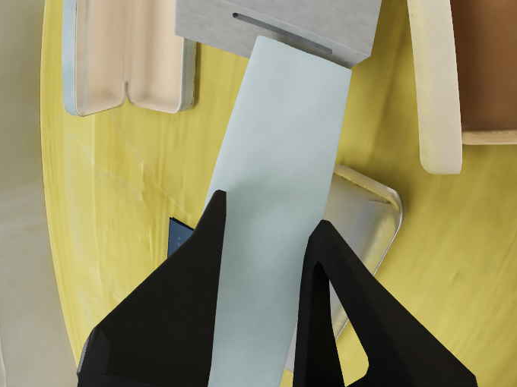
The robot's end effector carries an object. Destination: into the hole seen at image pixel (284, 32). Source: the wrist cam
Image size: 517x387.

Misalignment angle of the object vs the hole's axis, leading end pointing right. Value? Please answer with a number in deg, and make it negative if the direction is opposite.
-1
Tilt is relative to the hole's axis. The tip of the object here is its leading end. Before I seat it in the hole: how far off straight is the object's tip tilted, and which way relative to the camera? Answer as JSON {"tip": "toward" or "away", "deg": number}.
{"tip": "away", "deg": 6}
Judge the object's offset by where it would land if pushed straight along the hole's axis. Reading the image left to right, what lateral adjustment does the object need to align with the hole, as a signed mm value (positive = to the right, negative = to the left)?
-11.1 mm
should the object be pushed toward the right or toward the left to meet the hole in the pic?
toward the left
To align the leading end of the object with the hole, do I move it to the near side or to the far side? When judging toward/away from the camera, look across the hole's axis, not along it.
Near side
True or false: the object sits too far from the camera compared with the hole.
True
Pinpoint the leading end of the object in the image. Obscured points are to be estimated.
(307, 53)
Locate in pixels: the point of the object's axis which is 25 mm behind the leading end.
(293, 109)
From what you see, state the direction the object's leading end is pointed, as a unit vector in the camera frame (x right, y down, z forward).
[0.23, -0.94, 0.24]
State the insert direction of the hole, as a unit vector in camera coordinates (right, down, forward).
[0.25, -0.96, 0.15]
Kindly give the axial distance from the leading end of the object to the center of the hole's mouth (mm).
5.2
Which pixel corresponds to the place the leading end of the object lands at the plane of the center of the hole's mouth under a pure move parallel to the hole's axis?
(310, 42)
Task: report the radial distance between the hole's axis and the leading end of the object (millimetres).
11.3
